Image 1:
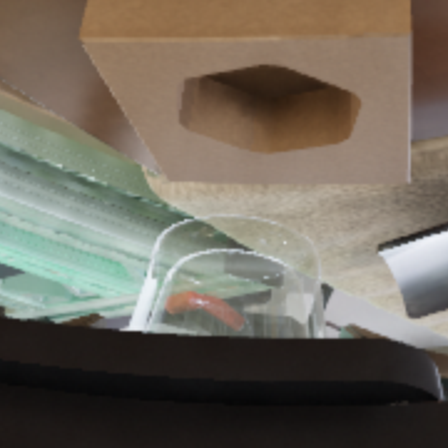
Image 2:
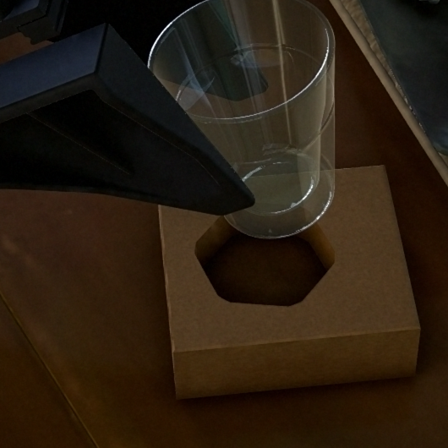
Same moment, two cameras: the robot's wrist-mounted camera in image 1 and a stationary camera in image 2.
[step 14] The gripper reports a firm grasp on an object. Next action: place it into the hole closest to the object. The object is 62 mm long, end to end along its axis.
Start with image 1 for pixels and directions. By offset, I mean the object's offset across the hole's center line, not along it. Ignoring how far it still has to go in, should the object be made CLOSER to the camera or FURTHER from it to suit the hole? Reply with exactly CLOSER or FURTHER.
CLOSER
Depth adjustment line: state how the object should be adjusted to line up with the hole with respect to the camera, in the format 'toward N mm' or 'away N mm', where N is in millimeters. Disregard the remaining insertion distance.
toward 4.4 mm
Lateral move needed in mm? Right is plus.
3.5 mm
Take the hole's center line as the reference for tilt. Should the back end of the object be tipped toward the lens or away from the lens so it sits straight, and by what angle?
Away from the lens, 10°
